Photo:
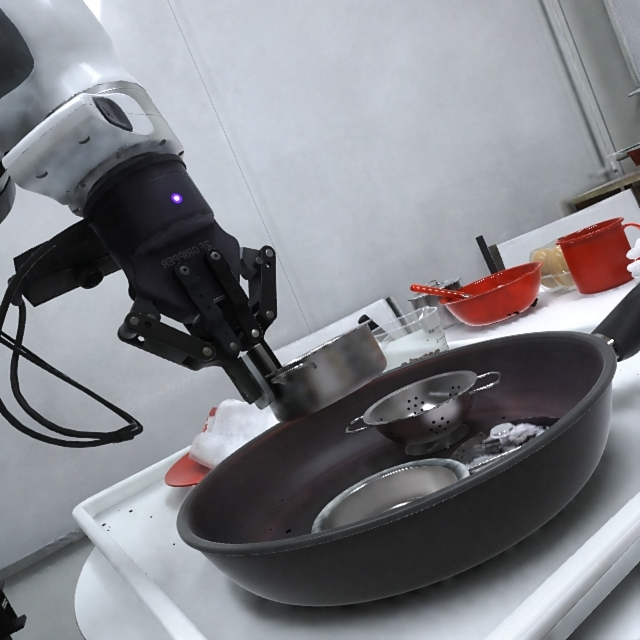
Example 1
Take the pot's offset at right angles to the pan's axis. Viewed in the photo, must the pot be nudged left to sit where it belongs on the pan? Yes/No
No
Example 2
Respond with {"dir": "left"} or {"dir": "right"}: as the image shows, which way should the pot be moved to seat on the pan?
{"dir": "right"}
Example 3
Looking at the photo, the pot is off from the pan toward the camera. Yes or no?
No
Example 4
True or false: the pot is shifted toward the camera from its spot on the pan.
False
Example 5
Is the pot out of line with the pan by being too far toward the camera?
No
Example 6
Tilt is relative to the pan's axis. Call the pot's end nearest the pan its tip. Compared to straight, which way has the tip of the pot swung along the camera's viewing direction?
Toward the camera
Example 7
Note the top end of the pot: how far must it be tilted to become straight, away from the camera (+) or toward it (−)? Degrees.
-6°
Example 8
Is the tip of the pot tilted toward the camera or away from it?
toward
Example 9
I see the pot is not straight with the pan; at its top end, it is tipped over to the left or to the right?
It is tipped to the left.
